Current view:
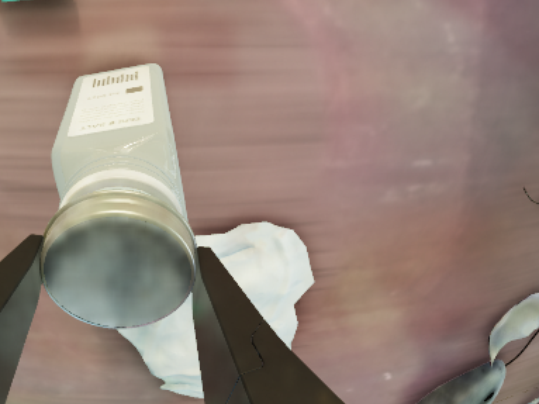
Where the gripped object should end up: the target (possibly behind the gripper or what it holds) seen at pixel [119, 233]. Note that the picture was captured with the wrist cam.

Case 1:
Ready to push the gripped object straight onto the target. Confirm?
Yes. It's lined up and straight, so guide it straight on.
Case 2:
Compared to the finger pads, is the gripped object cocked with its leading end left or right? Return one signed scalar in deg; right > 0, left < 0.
-1
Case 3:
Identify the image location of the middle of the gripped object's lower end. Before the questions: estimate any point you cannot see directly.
[119, 253]
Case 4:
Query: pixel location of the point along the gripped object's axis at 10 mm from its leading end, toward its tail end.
[117, 275]
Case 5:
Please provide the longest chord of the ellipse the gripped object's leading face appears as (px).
155
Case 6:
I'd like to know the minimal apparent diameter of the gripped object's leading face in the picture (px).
120
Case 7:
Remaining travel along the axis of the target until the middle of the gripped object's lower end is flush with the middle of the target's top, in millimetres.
10 mm
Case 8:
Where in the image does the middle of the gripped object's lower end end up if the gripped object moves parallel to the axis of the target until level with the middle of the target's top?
[119, 233]
